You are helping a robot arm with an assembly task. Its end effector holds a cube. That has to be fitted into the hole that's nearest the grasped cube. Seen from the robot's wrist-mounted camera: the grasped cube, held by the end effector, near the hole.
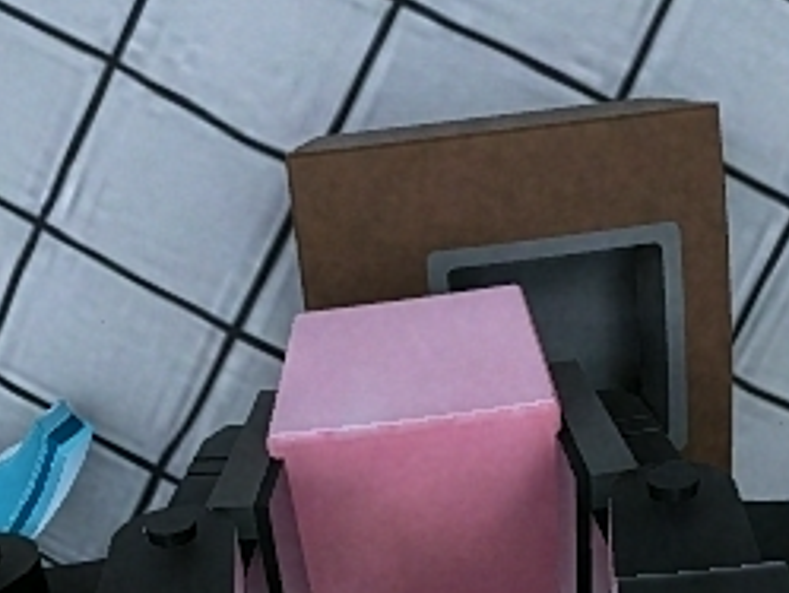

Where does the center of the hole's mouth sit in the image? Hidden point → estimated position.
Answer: (563, 357)
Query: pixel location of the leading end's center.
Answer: (420, 391)
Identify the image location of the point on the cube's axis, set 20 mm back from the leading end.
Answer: (424, 470)
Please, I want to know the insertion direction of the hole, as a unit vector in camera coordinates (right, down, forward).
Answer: [0.10, -0.05, 0.99]
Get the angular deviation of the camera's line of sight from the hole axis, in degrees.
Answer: 21
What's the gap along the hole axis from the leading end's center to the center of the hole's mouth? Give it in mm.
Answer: 6.1 mm
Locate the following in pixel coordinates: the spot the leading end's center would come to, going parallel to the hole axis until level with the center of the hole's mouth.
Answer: (420, 378)
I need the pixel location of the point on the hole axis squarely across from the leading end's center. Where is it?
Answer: (570, 369)
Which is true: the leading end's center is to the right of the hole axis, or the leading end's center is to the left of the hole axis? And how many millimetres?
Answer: 22.5 mm left
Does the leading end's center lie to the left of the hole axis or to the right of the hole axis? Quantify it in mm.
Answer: 22.5 mm left
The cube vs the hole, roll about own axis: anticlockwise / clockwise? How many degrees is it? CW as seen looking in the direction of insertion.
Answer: 2° anticlockwise
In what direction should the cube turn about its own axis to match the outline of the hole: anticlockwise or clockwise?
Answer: clockwise
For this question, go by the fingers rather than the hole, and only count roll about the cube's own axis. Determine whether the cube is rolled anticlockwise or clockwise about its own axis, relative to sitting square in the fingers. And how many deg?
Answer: 2° anticlockwise
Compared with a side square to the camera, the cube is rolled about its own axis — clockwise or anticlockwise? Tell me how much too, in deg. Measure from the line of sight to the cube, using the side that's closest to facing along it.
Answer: 4° anticlockwise
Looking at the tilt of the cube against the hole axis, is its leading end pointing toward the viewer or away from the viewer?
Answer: toward
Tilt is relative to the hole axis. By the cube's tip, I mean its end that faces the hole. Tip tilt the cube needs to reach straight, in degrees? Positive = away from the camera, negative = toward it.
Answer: +11°
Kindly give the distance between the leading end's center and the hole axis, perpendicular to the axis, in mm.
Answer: 22.6
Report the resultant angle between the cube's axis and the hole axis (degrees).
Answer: 11
